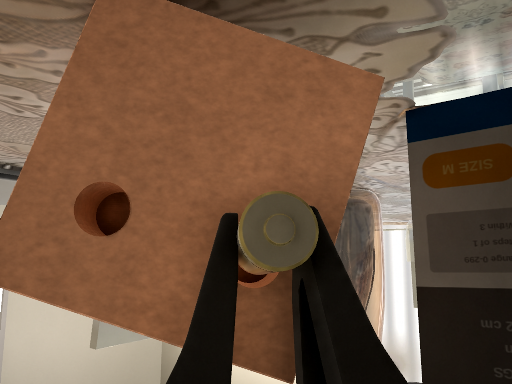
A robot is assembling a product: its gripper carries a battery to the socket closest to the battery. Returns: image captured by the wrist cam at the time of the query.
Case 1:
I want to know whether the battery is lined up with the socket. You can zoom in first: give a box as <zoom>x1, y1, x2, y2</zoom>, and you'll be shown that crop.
<zoom>180, 200, 310, 330</zoom>
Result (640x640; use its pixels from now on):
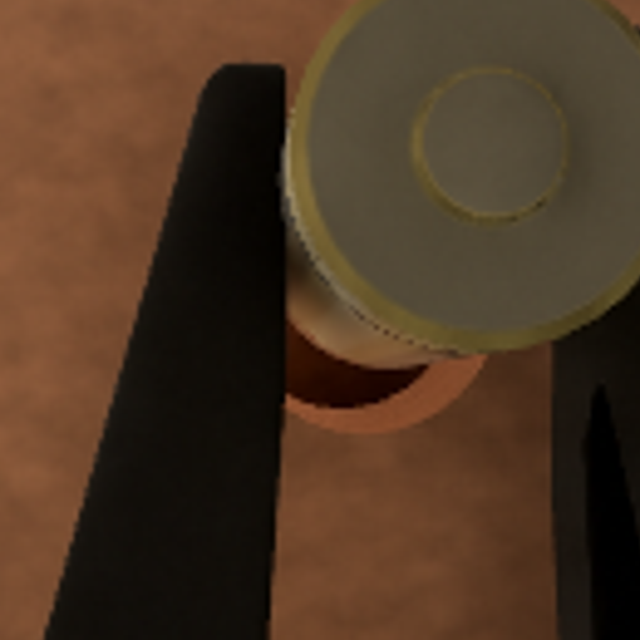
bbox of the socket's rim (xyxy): [231, 162, 498, 432]
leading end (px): (385,244)
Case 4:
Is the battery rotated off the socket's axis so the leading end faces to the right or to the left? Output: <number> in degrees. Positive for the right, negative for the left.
0
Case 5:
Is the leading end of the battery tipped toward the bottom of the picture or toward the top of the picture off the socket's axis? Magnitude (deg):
4° down
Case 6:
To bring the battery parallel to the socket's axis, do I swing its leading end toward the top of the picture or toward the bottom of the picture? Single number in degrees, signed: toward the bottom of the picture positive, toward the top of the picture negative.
-4
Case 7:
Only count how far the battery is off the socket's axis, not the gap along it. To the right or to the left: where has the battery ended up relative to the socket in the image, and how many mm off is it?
To the right, 1 mm
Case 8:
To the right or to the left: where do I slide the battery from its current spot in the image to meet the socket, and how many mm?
To the left, 1 mm
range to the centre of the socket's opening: 12.7 cm
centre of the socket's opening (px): (365,296)
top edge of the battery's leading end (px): (384,123)
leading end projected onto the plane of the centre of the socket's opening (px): (380,245)
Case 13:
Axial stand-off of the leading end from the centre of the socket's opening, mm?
Unclear when looking along the axis: probably 0 to 8 mm. A look from the side would settle it.
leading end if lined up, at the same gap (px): (370,297)
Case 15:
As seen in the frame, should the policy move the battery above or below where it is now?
Below
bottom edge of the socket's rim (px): (365,434)
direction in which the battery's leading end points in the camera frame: [-0.07, 0.20, 0.98]
